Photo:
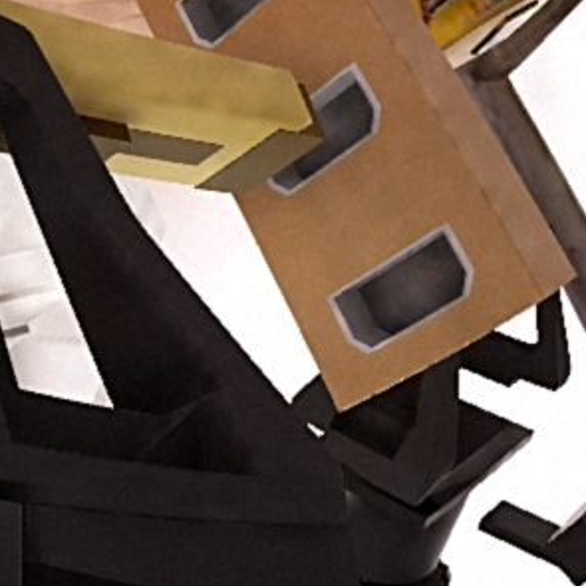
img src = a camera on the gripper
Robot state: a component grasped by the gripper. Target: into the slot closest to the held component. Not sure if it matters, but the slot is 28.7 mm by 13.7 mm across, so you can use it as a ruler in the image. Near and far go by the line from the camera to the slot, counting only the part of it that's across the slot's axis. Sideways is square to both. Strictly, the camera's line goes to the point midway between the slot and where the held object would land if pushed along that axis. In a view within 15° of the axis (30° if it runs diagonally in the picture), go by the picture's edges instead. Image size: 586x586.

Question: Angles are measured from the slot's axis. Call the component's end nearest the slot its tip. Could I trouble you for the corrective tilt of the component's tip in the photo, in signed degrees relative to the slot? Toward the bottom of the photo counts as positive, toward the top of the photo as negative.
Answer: -11.0°
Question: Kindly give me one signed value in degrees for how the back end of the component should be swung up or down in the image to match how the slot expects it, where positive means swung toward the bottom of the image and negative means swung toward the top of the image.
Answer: +11.0°
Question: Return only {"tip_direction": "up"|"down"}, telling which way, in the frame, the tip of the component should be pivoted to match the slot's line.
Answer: {"tip_direction": "up"}
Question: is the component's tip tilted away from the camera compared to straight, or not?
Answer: no
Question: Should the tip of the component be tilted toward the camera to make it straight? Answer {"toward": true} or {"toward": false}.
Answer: {"toward": false}
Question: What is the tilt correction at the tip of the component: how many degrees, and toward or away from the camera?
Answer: 4.0° away from the camera
